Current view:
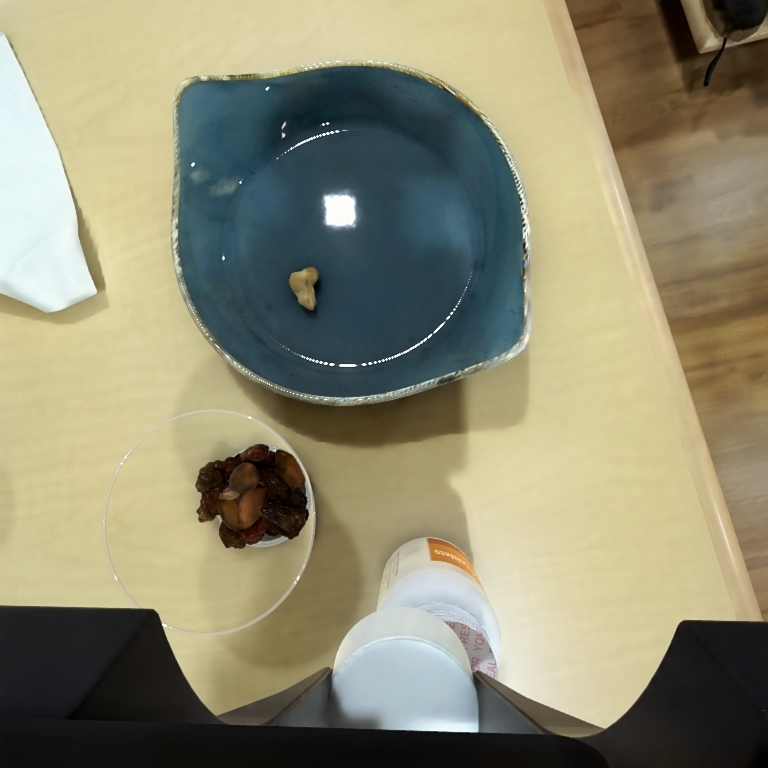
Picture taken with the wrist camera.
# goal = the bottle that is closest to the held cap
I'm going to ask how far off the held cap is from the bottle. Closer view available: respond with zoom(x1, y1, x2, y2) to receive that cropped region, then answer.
zoom(200, 398, 570, 768)
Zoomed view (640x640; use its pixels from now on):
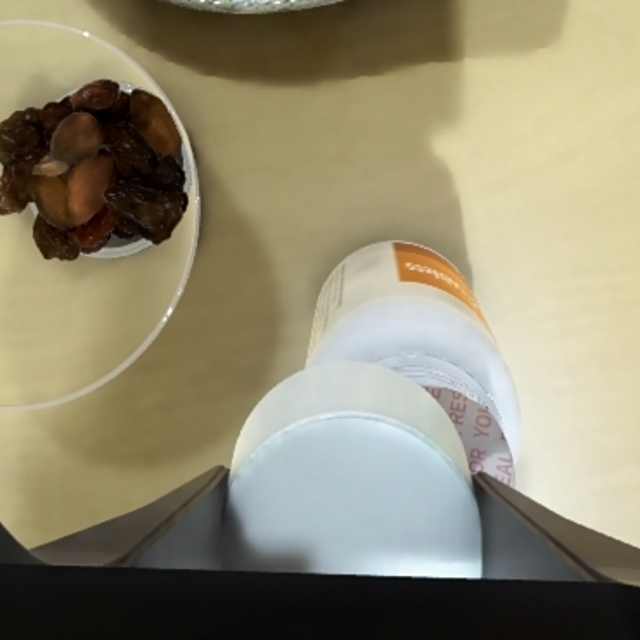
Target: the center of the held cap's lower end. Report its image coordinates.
(349, 480)
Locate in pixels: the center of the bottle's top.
(416, 479)
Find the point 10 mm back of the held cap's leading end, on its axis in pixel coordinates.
(350, 518)
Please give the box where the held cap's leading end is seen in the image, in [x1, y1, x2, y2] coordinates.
[231, 360, 468, 600]
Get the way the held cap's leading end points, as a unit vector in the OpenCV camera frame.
[0.03, 0.02, 1.00]
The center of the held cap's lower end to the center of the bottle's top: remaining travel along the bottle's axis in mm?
6 mm
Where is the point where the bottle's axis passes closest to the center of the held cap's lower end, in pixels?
(419, 496)
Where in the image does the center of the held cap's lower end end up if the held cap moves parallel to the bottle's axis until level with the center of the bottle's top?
(349, 464)
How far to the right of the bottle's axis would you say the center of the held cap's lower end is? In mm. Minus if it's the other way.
-13
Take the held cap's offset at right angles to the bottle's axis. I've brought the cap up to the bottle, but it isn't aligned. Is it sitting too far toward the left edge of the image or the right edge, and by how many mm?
The left edge, 13 mm
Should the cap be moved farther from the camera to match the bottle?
Yes
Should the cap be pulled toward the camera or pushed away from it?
pushed
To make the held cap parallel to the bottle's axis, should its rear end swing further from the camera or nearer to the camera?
nearer
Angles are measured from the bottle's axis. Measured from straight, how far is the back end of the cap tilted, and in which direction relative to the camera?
5°, away from the camera
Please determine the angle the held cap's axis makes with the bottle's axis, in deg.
5
